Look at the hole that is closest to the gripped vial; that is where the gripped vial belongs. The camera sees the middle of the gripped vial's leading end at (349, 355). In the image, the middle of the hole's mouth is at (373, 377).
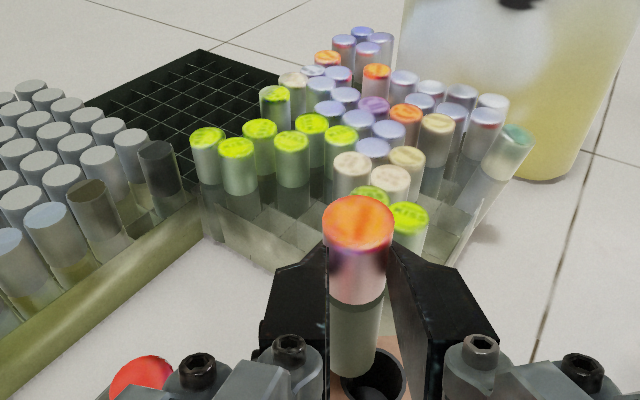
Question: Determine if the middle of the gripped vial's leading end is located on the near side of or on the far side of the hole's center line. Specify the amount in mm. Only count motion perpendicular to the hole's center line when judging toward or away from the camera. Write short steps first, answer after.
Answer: Lower end at (349, 355), hole at (373, 377)
Gap along the axis ≈ 9.2 mm
Pushed straight in, it lands at (347, 366)
Its miss has a component of 5.3 px to the far side
Scale that way ≈ 2.36 px/mm
Offset = 5.3 / 2.36 = 2.2 mm
So: 2.2 mm to the far side
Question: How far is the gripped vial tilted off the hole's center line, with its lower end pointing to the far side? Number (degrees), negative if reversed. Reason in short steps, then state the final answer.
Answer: Lower end at (349, 355)
50 mm back along its center line: (354, 279)
If it were straight, that would be at (358, 275)
The difference has a component of 4.6 px to the near side
At about 2.54 px/mm, that's 4.6 / 2.54 = 1.8 mm
Its top leans asin(1.8 / 50) = 2° that way, so its lower end points to the far side
So: 2
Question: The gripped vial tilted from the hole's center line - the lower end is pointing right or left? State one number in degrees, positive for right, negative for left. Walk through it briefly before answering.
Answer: Lower end at (349, 355)
50 mm back along its center line: (354, 279)
If it were straight, that would be at (358, 275)
The difference has a component of 2.9 px left
At about 3.2 px/mm, that's 2.9 / 3.2 = 0.9 mm
Its top leans asin(0.9 / 50) = 1° that way, so its lower end points right
So: 1
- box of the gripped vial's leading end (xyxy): [324, 332, 373, 379]
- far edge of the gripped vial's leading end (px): (352, 332)
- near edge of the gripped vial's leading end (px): (344, 379)
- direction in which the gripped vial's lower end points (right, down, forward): [0.01, 0.72, 0.69]
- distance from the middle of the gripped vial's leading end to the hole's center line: 10.9 mm
